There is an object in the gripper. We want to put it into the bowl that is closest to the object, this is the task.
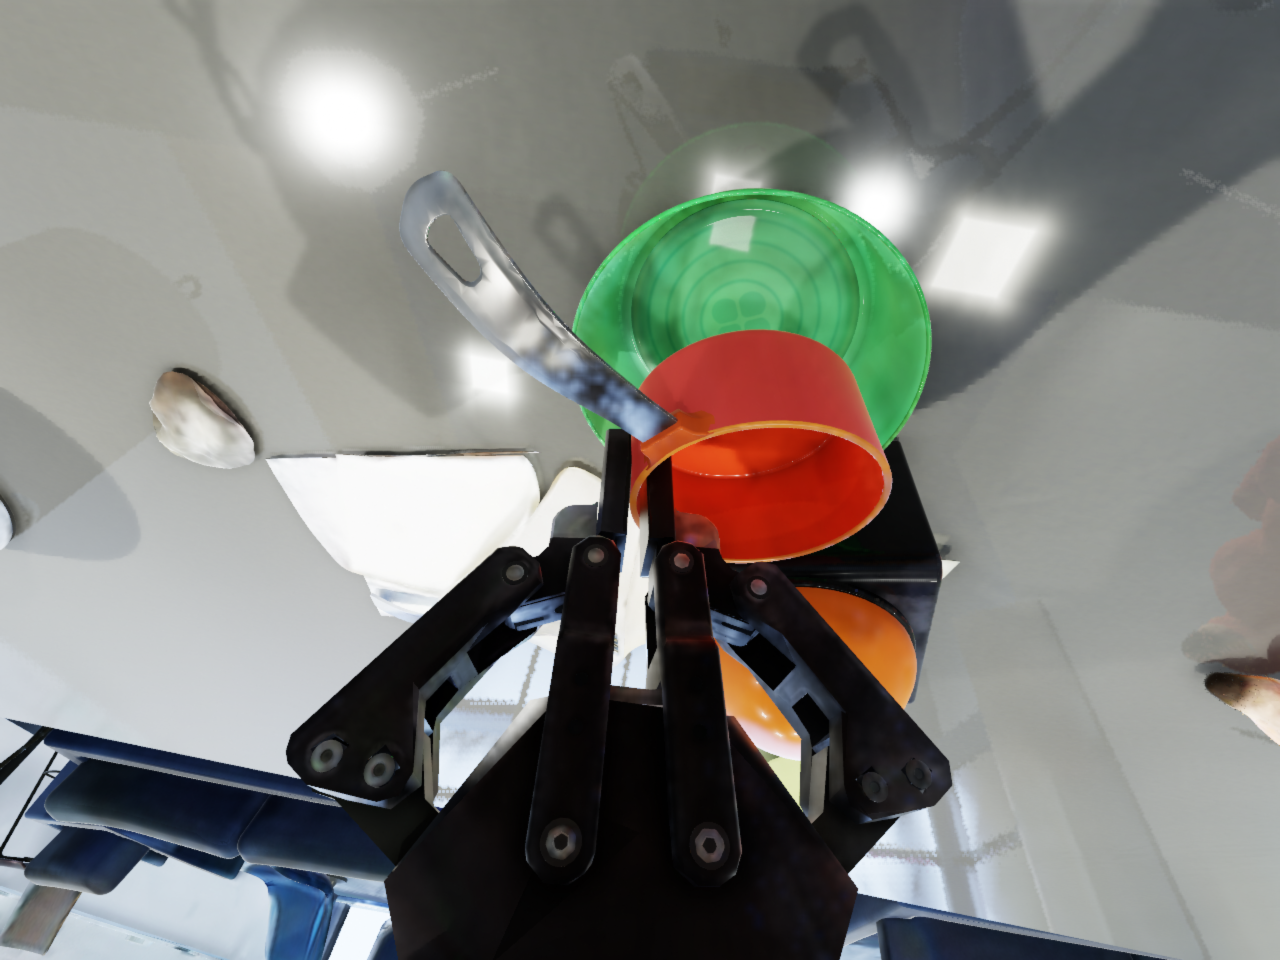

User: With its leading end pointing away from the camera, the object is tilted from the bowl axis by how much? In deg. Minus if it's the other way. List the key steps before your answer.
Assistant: If it were straight, the object would be seen about 34° from end-on
It's seen about 50° from end-on
Its rear end leans 50 - 34 = 16° farther from the camera, so its leading end points closer to the camera
=> -16
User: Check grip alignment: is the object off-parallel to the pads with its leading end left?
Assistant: yes
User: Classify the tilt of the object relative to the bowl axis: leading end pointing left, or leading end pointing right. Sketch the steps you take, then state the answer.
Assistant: Leading end at (736, 408)
30 mm back along its center line: (748, 486)
If it were straight, that would be at (734, 468)
The difference has a component of 14.4 px right
At about 3.55 px/mm, that's 14.4 / 3.55 = 4.1 mm
Its rear end leans asin(4.1 / 30) = 8° that way, so its leading end points left
=> left
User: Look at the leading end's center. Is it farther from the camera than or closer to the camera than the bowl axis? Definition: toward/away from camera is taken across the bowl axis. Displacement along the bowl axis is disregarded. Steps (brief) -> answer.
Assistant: Leading end at (736, 408), bowl at (739, 380)
Gap along the axis ≈ 15.4 mm
Pushed straight in, it lands at (736, 382)
Its miss has a component of 2.4 px farther from the camera
Scale that way ≈ 2.54 px/mm
Offset = 2.4 / 2.54 = 0.9 mm
=> farther
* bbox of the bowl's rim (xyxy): [573, 196, 924, 503]
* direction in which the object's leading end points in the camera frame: [-0.02, -0.83, 0.55]
